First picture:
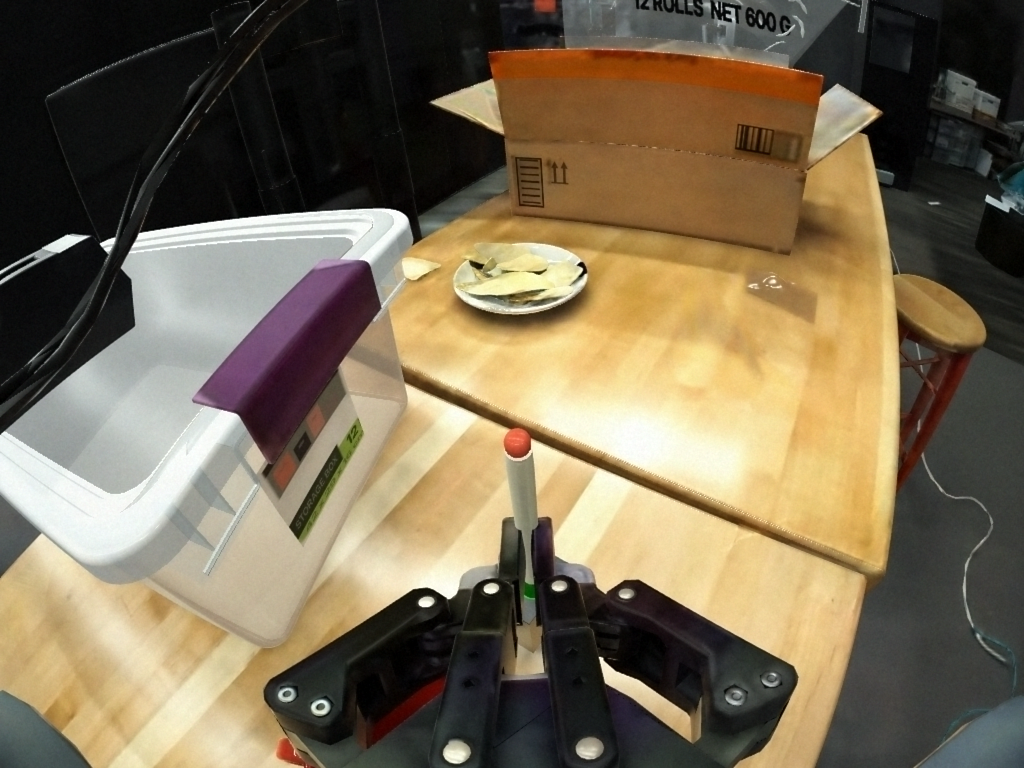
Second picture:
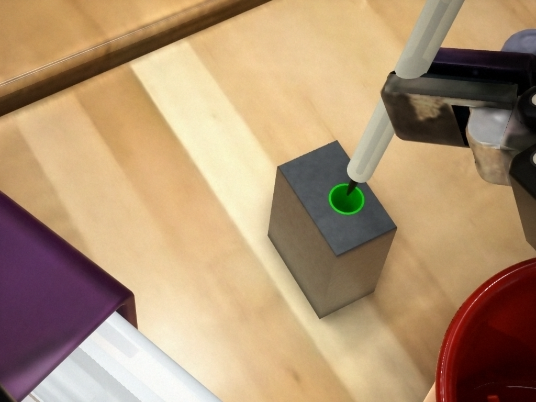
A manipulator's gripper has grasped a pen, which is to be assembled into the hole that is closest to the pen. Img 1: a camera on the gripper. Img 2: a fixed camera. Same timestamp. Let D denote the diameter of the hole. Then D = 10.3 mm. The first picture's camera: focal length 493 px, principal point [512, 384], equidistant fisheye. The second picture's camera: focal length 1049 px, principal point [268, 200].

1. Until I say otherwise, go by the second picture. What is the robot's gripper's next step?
Tilt the pen's upper end 6 degrees to the left, pivoting on its leading end. Then guide it straight in.
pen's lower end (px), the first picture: [533, 586]
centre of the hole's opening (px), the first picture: [532, 588]
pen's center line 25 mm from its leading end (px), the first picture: [531, 569]
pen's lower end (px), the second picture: [347, 194]
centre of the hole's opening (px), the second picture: [346, 198]
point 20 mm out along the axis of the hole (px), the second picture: [354, 167]
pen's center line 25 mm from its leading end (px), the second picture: [366, 157]
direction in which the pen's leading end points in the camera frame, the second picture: [-0.16, 0.45, 0.88]
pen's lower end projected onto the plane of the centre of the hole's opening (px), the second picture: [346, 198]
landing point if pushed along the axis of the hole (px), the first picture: [533, 588]
